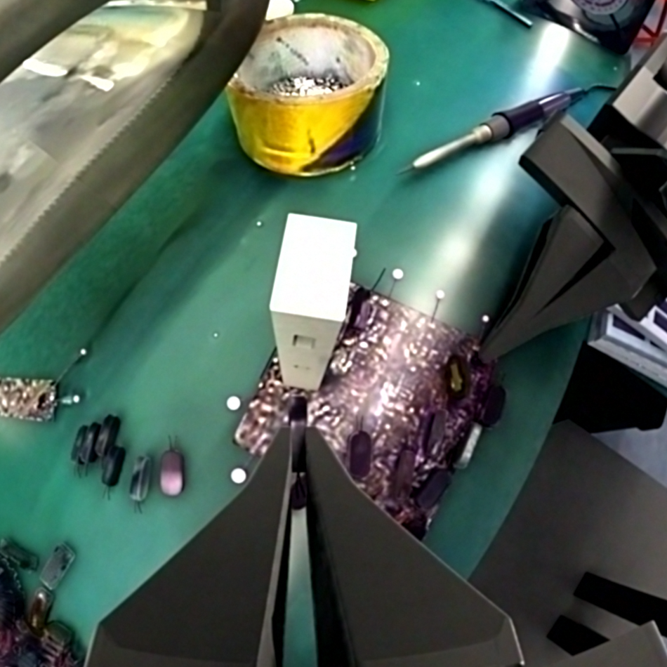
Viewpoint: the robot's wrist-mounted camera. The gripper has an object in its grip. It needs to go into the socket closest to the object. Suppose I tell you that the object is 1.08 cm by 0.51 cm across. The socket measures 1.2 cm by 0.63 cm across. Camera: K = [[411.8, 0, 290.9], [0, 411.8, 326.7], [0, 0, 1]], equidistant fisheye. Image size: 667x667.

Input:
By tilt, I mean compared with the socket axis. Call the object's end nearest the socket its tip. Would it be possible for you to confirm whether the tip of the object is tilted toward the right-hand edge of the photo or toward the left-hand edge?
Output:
It is tilted toward the left-hand edge.

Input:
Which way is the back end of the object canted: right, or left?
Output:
It's canted right.

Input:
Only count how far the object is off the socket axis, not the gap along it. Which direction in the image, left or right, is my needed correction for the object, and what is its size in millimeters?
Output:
Left, 0.8 mm

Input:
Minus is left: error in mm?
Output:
0.8 mm

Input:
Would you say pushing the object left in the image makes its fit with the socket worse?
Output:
No

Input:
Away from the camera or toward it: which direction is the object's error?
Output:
Away from the camera.

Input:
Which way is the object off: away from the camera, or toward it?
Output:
away

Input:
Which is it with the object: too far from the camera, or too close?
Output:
Too far from the camera, 8.2 mm.
